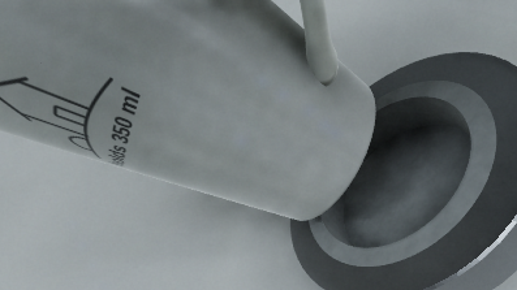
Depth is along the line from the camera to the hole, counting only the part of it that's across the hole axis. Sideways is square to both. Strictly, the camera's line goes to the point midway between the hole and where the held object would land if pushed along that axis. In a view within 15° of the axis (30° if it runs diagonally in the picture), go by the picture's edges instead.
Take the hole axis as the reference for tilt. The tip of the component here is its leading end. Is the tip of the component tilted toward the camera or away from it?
toward
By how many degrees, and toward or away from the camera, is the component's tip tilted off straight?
7 degrees, toward the camera.
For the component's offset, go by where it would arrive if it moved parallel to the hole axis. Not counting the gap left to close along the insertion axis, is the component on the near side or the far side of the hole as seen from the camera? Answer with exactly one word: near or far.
far
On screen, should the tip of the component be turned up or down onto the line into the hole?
down
